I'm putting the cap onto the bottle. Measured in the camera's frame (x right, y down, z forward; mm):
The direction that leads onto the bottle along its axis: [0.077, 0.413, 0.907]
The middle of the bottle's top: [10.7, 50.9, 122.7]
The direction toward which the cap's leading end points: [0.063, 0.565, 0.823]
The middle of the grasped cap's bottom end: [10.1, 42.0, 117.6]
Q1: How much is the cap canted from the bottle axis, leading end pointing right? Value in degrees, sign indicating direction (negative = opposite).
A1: -1
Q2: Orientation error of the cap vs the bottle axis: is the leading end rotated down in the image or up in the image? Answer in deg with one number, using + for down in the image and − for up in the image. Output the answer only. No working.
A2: 10
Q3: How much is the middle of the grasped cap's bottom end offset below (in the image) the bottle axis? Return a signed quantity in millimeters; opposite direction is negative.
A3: -6.0
